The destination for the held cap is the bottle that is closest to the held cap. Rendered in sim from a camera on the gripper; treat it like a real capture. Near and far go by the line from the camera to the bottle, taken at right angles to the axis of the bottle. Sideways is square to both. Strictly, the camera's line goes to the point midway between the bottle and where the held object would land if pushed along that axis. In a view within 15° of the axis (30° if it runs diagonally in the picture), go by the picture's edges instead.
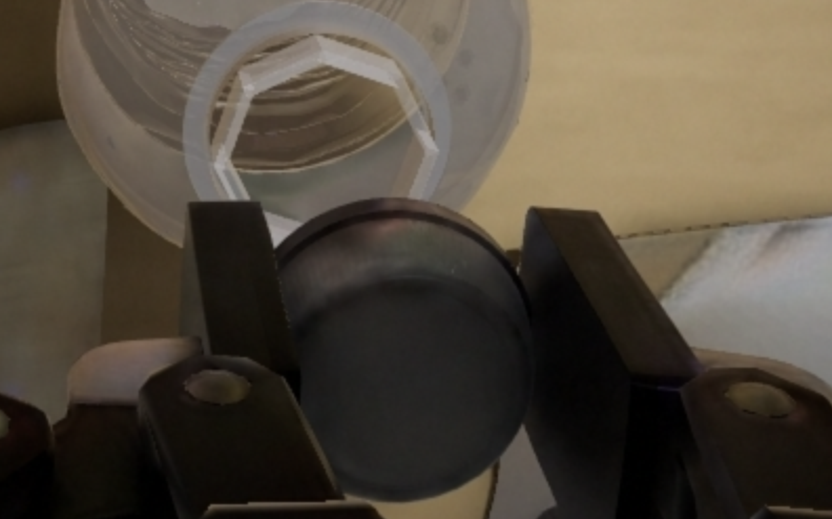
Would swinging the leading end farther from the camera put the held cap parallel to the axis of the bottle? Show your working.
If it were straight, the held cap would be seen about 25° from end-on
It's seen about 30° from end-on
Its back end leans 30 - 25 = 5° farther from the camera, so its leading end points closer to the camera
=> Yes

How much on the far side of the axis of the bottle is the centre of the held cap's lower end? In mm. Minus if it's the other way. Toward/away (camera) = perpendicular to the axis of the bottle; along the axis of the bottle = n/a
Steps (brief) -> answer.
Leading end at [384, 332], bottle at [326, 159]
Gap along the axis ≈ 17.2 mm
Pushed straight on, it lands at [361, 269]
Its miss has a component of 115.7 px farther from the camera
Scale that way ≈ 8.49 px/mm
Offset = 115.7 / 8.49 = 13.6 mm
=> 13.6

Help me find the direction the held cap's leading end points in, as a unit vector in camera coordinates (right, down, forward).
[-0.01, -0.31, 0.95]

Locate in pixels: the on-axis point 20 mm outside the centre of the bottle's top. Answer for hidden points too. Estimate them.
[349, 222]

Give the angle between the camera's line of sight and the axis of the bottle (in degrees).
19 deg

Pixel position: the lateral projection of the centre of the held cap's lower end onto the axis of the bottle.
[345, 212]
